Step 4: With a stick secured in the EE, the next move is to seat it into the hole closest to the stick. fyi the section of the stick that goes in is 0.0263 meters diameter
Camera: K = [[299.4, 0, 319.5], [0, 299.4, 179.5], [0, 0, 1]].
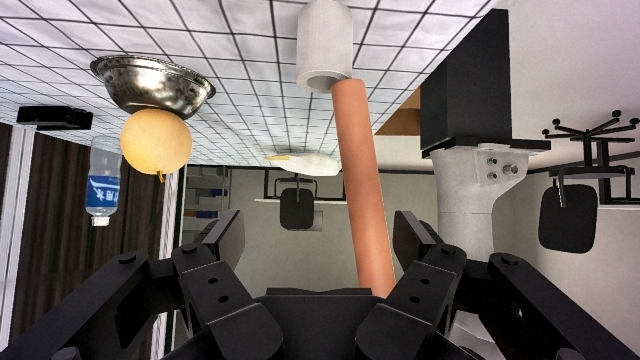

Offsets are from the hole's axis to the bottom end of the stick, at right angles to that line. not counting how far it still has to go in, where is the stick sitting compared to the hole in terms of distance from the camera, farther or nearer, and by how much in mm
nearer, 4.0 mm

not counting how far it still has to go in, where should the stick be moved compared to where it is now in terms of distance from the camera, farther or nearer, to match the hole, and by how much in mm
farther, 4.0 mm

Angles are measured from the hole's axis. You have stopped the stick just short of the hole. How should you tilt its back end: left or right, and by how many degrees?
Left, 10°

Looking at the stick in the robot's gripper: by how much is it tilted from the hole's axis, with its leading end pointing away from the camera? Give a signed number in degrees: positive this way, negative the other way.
-1

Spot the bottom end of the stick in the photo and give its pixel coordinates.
(347, 84)

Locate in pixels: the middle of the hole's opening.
(323, 83)

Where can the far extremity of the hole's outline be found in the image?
(324, 90)

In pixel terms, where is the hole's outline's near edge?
(323, 75)

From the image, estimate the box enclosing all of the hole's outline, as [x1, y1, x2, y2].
[306, 75, 341, 90]

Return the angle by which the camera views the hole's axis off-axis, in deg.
67°

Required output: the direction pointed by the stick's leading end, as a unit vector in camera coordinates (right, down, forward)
[-0.14, -0.99, 0.07]

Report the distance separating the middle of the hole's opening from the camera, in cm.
24.3 cm

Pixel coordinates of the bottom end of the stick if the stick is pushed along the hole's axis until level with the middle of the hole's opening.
(347, 81)

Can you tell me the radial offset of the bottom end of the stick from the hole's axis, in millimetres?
18.5 mm
